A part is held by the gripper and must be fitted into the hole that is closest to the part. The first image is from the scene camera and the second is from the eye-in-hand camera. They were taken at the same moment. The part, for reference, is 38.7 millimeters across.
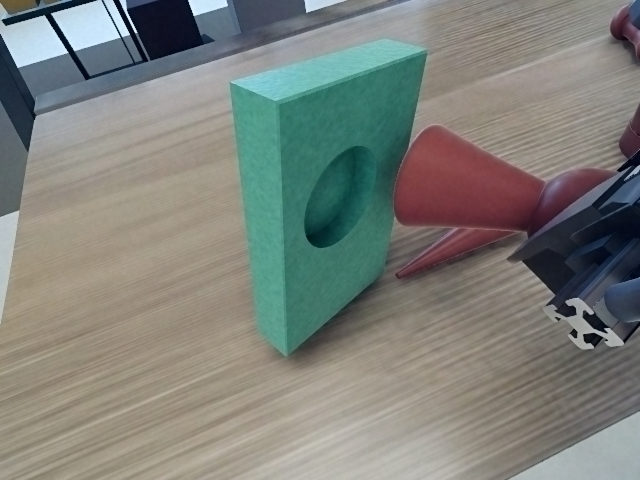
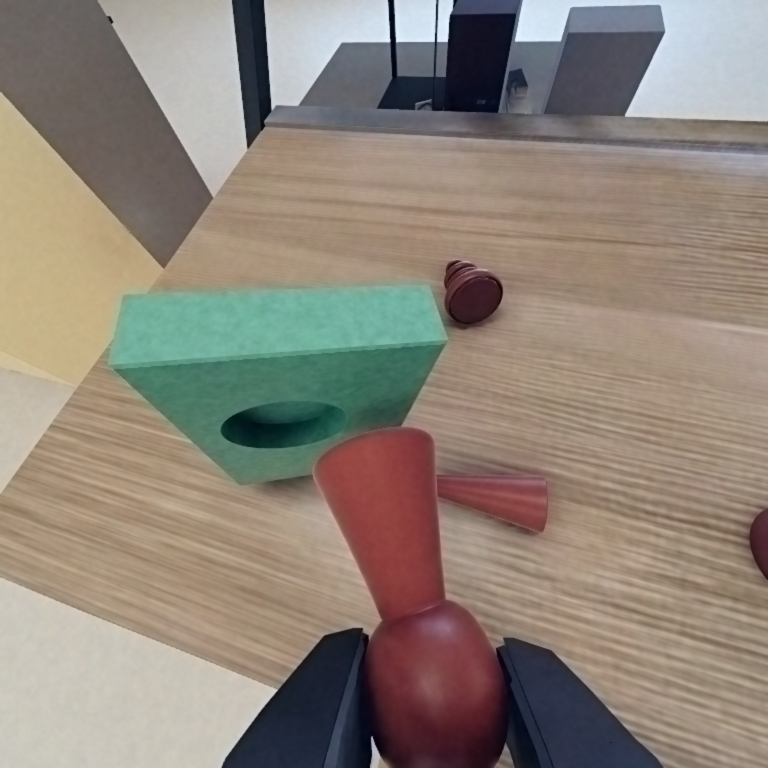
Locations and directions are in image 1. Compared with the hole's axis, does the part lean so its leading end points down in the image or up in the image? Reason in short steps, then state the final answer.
Leading end at (417, 175)
30 mm back along its center line: (498, 199)
If it were straight, that would be at (494, 209)
The difference has a component of 11.0 px up in the image
At about 3.1 px/mm, that's 11.0 / 3.1 = 3.5 mm
Its tail end leans asin(3.5 / 30) = 7° that way, so its leading end points down in the image
Answer: Down
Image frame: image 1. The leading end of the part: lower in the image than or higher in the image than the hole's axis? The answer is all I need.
Higher
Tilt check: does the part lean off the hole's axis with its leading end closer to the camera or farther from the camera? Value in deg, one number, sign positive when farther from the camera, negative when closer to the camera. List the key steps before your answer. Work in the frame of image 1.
If it were straight, the part would be seen about 68° from end-on
It's seen about 68° from end-on
Its tail end leans 68 - 68 = 0°
Answer: 0
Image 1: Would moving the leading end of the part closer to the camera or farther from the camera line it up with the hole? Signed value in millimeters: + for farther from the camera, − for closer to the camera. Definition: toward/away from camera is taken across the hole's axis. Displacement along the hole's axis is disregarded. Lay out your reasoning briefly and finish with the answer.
Image 1: leading end at (417, 175), hole at (342, 199)
Image 2: leading end at (373, 453), hole at (288, 428)
Let g be the gap along the axis, d the offset away from image 1's camera, and s the offset downward in image 1
s ≈ -19.5 mm
In image 1 it looks 20.5 mm out along the axis: 0.87 g + 0.5 d + 0.04 s = 20.5
In image 2 it looks 25.3 mm across the axis (right is positive): 0.85 d - 0.53 s = 25.3
Solving: g = 14.3 mm, d = 17.6 mm
Answer: -17.6
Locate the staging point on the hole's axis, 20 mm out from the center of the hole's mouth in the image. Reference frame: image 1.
(388, 223)
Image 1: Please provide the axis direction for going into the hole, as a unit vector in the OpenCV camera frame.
[-0.73, -0.46, 0.50]
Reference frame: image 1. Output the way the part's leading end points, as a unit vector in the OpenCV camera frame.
[-0.77, -0.35, 0.53]
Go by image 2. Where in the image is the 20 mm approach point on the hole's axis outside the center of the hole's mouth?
(292, 489)
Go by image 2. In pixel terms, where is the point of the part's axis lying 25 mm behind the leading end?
(396, 537)
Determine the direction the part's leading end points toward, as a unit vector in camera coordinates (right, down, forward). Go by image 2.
[-0.27, -0.81, 0.52]
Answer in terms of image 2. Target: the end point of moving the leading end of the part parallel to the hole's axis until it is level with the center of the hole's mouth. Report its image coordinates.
(366, 412)
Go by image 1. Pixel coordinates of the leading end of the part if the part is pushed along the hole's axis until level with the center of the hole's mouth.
(386, 161)
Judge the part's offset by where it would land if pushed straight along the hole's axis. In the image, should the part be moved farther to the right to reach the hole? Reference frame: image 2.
No
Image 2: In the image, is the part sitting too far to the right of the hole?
Yes
